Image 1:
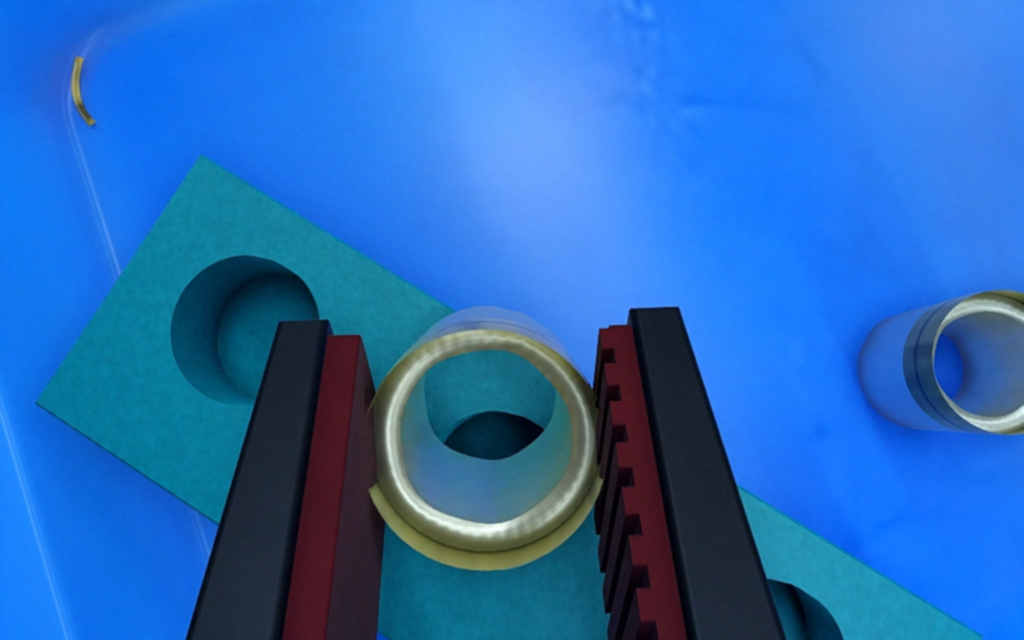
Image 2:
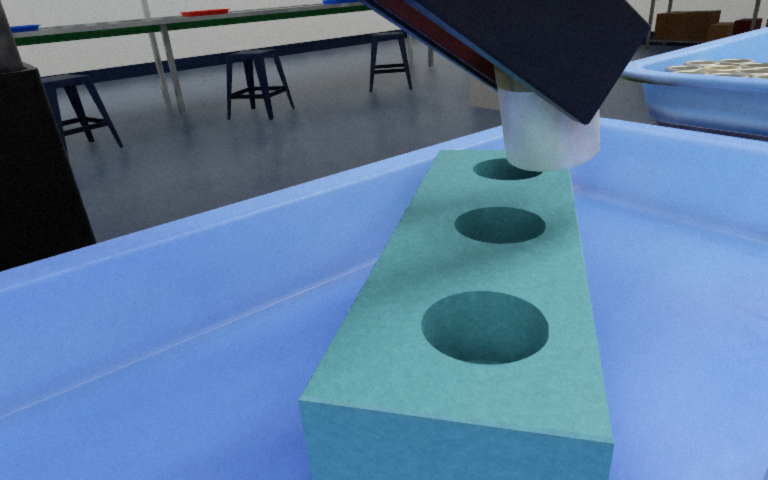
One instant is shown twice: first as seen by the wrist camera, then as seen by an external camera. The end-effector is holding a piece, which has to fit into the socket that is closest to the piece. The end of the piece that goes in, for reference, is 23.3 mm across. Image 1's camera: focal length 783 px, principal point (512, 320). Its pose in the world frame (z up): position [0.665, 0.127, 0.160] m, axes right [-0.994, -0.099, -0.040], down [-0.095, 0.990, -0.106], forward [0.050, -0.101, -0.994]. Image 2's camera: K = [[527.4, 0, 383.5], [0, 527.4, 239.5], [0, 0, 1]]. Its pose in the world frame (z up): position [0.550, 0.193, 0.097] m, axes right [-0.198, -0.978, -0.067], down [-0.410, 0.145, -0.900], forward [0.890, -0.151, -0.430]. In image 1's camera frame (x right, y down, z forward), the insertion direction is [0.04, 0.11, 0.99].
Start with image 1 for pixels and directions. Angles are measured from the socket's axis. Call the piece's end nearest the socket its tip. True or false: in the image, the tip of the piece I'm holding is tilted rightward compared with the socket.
False

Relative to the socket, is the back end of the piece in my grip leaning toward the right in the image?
Yes

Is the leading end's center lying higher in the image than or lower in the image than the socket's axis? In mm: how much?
Higher, 14.4 mm

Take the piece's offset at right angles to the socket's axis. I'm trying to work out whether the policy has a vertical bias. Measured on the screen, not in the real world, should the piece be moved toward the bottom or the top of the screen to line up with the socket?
Bottom

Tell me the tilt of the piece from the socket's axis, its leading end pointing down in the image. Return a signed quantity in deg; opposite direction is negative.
-11

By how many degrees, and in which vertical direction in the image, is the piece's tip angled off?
11° up
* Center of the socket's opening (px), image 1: (495, 489)
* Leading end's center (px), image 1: (489, 393)
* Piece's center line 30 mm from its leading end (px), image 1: (484, 451)
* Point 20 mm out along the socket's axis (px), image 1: (486, 507)
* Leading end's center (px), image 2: (552, 151)
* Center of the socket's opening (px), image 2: (499, 223)
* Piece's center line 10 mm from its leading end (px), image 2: (549, 114)
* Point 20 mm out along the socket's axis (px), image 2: (501, 150)
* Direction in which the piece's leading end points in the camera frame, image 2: [0.23, 0.83, 0.51]
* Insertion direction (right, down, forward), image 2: [0.07, 0.90, 0.43]
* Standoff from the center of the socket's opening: 17.8 mm
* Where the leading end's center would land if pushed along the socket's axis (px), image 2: (547, 214)
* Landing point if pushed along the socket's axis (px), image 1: (497, 394)

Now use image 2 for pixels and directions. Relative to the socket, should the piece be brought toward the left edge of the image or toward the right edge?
It should be brought toward the left edge.

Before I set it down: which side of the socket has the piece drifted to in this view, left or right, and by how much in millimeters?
Right, 12.3 millimeters
